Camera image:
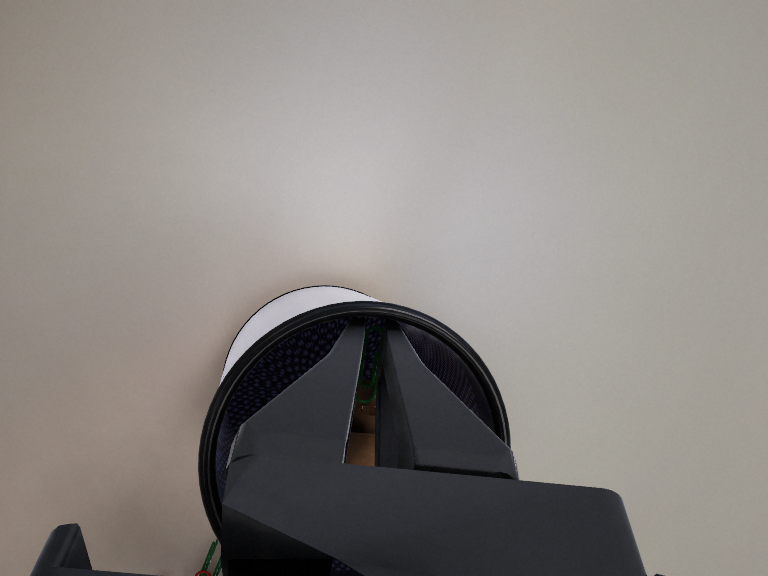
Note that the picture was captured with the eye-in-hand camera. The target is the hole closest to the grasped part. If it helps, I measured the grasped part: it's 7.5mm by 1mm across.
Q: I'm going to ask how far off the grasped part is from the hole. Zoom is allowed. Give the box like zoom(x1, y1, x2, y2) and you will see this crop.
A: zoom(280, 320, 420, 460)
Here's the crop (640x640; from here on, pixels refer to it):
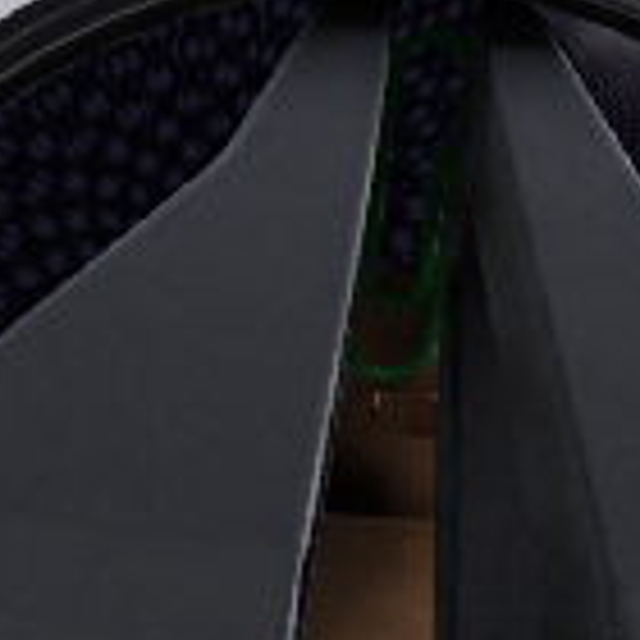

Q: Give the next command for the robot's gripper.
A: Turn the grasped part 4.5° clockwise, as seen from its rear end. Shift the grasped part 5.4 mm right. Then slide it straight in.

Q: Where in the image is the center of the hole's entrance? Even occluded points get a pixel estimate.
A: (456, 417)

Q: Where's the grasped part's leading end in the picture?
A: (381, 380)

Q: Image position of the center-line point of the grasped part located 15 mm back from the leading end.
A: (406, 192)

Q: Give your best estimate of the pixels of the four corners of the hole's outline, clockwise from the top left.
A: (371, 390), (539, 401), (543, 445), (371, 433)

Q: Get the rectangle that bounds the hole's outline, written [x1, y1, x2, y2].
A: [371, 390, 543, 445]

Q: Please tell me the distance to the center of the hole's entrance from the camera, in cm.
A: 20.4 cm

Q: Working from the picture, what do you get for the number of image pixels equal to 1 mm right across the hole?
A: 14.5

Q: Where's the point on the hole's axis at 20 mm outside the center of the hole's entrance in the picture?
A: (486, 164)

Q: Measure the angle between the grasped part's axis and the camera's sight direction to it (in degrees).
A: 55.8

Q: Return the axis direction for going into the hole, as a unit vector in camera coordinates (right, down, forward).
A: [-0.10, 0.91, 0.39]

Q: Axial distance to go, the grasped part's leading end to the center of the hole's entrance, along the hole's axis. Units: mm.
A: 2.4 mm

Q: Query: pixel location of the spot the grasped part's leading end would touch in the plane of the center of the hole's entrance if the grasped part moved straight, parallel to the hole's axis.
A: (378, 409)

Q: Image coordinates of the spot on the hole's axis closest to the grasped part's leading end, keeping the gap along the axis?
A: (460, 388)
